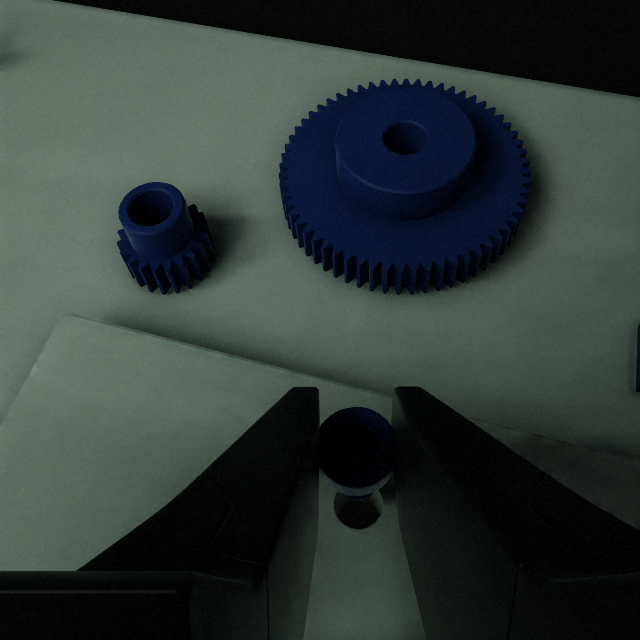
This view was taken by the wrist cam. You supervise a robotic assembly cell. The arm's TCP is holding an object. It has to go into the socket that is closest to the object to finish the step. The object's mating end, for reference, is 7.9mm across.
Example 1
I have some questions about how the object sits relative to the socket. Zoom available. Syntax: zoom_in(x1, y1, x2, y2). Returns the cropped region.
zoom_in(270, 380, 430, 540)
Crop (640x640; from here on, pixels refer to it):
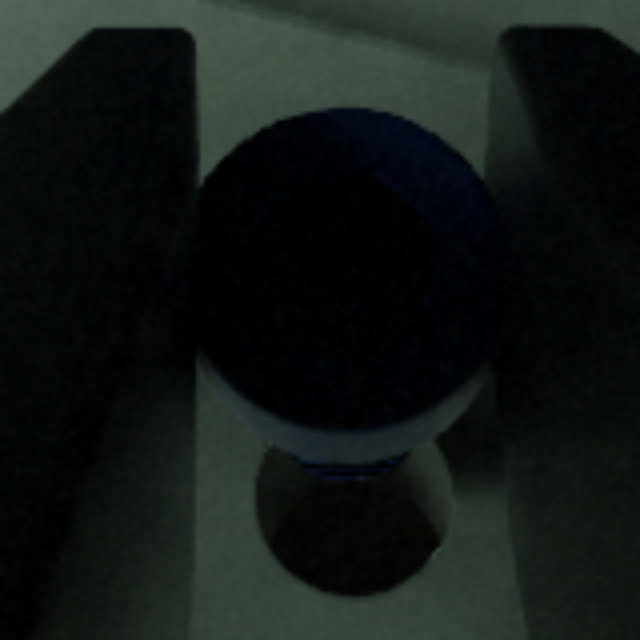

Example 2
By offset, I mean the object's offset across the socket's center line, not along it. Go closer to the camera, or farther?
Closer.

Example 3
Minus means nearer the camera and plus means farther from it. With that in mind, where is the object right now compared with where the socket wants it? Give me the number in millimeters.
+4 mm

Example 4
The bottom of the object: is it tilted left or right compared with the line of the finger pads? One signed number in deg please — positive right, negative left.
4

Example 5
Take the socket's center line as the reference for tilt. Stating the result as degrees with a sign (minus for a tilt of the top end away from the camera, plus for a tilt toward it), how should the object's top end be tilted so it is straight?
-7°

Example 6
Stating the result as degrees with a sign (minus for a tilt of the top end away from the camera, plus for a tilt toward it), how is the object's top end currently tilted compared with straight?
+7°

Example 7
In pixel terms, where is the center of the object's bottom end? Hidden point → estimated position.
(347, 393)

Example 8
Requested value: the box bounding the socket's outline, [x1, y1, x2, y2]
[257, 401, 449, 592]

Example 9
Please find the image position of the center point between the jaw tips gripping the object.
(313, 153)

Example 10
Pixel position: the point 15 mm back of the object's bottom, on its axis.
(346, 330)

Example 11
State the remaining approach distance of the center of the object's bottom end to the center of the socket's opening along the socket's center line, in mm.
Hard to tell from nearly end-on: probably 0 to 6 mm. A look from the side would settle it.

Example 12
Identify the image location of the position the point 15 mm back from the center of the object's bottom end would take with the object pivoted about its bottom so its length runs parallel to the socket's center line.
(343, 287)

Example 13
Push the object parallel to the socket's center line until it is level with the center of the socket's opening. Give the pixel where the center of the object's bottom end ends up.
(348, 418)
